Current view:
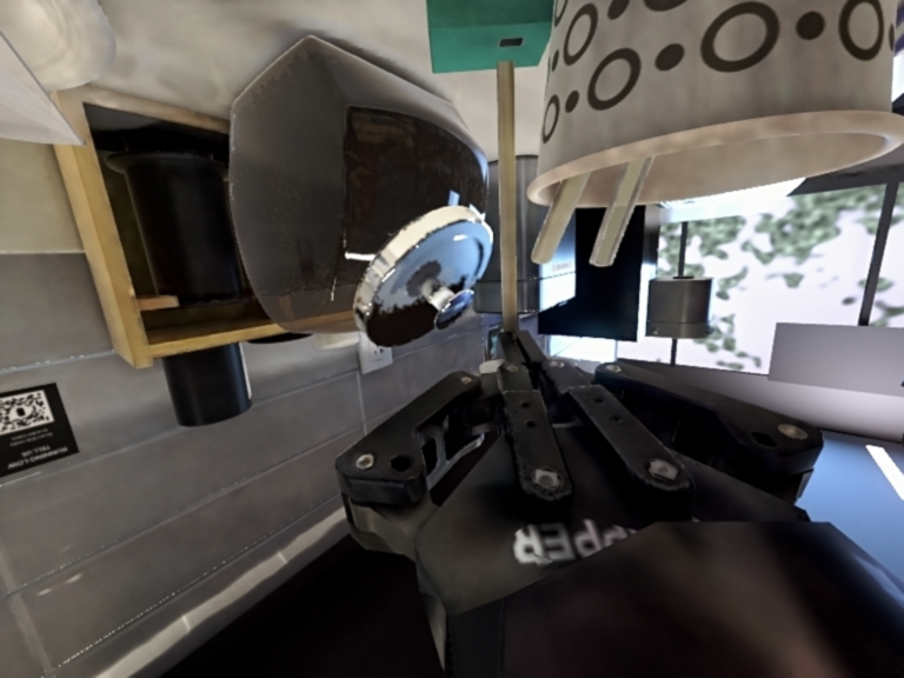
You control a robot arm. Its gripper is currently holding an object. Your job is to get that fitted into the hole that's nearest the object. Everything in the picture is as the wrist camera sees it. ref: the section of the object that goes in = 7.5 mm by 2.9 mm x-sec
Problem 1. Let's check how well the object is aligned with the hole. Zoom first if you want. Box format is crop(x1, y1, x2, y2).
crop(450, 0, 570, 120)
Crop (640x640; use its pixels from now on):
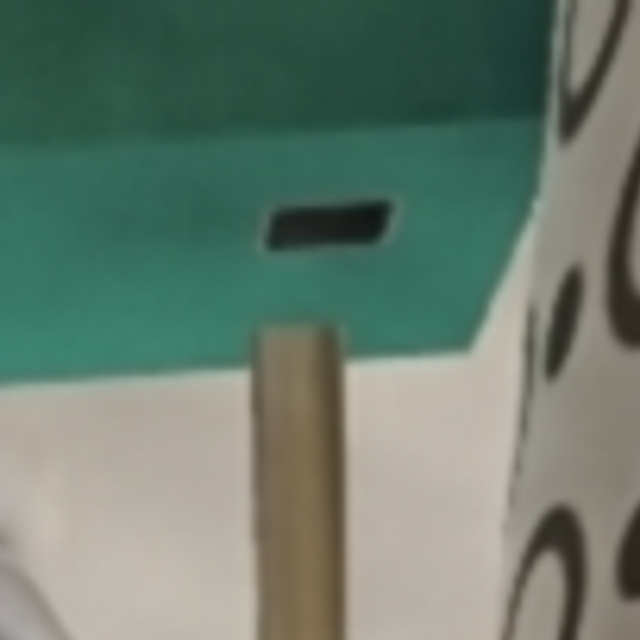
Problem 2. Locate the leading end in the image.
(297, 335)
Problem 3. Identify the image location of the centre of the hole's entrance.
(328, 226)
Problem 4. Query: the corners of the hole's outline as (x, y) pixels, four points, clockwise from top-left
(272, 209), (395, 200), (382, 242), (263, 251)
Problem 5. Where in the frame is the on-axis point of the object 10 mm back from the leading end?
(300, 476)
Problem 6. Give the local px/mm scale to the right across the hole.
12.7
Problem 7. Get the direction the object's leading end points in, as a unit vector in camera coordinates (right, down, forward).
[-0.06, -0.97, -0.22]
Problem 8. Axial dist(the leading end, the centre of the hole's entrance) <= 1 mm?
No
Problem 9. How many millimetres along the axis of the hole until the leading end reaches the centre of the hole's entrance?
8.8 mm
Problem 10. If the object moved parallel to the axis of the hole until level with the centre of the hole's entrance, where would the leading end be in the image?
(294, 207)
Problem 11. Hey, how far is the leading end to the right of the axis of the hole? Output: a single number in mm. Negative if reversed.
-2.7
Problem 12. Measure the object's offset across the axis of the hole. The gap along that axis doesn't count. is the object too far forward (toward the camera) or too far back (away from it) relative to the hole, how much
too far forward, 3.2 mm
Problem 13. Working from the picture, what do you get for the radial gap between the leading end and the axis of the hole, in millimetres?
4.1
